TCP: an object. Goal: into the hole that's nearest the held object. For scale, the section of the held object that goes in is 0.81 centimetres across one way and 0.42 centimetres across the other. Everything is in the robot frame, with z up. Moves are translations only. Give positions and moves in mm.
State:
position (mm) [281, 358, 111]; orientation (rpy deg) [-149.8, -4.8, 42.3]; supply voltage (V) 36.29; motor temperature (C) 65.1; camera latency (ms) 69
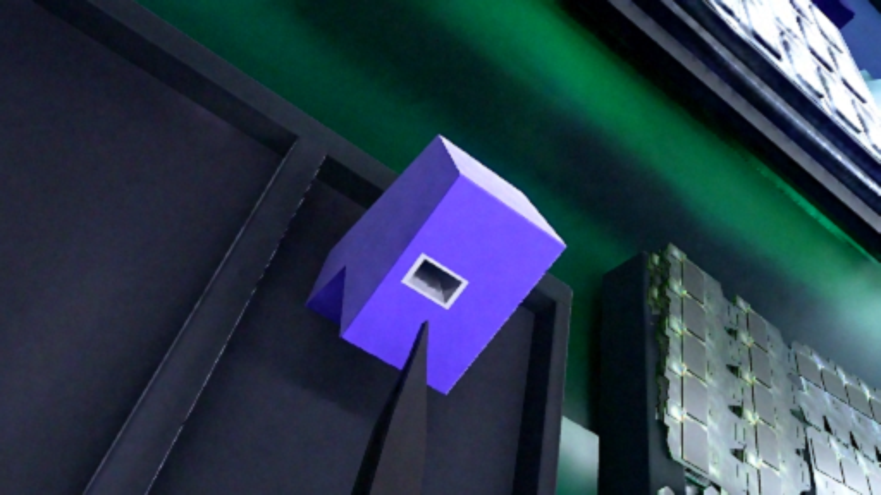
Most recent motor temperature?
65.1 C
